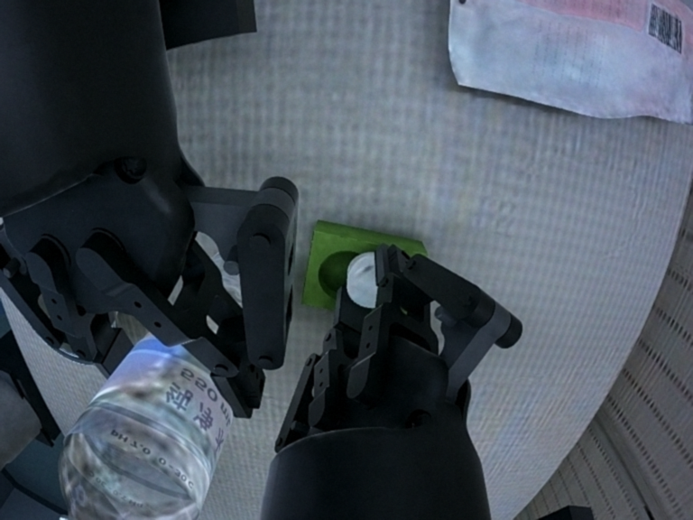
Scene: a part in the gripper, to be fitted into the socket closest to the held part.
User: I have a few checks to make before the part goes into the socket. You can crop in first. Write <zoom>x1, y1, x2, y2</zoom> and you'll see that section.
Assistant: <zoom>260, 180, 440, 360</zoom>
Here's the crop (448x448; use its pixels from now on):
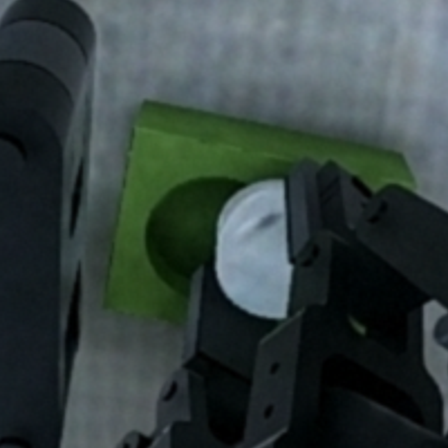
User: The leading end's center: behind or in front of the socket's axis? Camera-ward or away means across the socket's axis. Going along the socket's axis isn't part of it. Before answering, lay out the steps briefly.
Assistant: Leading end at (279, 232), socket at (215, 241)
Gap along the axis ≈ 3.2 mm
Pushed straight in, it lands at (278, 227)
Its miss has a component of 15.2 px toward the viewer
Scale that way ≈ 3.57 px/mm
Offset = 15.2 / 3.57 = 4.3 mm
Answer: in front
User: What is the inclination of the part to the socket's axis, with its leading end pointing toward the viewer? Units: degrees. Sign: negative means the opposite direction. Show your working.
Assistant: Leading end at (279, 232)
10 mm back along its center line: (280, 255)
If it were straight, that would be at (280, 250)
The difference has a component of 5.4 px away from the viewer
At about 3.75 px/mm, that's 5.4 / 3.75 = 1.4 mm
Its tail end leans asin(1.4 / 10) = 8° that way, so its leading end points toward the viewer
Answer: 8
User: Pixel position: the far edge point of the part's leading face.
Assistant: (277, 282)
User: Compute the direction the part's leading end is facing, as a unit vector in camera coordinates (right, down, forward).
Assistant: [0.04, -0.52, 0.85]
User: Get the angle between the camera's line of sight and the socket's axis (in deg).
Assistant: 26
